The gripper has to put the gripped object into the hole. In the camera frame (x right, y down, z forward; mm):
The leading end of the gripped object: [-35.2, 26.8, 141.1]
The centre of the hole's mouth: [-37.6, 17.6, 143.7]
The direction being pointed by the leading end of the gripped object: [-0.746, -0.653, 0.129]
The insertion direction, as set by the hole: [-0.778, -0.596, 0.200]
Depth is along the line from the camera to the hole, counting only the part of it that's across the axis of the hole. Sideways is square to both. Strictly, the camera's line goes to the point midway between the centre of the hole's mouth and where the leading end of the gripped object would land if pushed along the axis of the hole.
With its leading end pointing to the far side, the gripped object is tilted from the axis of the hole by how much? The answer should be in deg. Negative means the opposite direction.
-5

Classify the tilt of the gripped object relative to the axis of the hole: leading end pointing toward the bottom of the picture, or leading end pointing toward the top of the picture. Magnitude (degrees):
2° up

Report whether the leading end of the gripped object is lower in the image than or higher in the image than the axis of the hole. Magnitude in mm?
6 mm lower
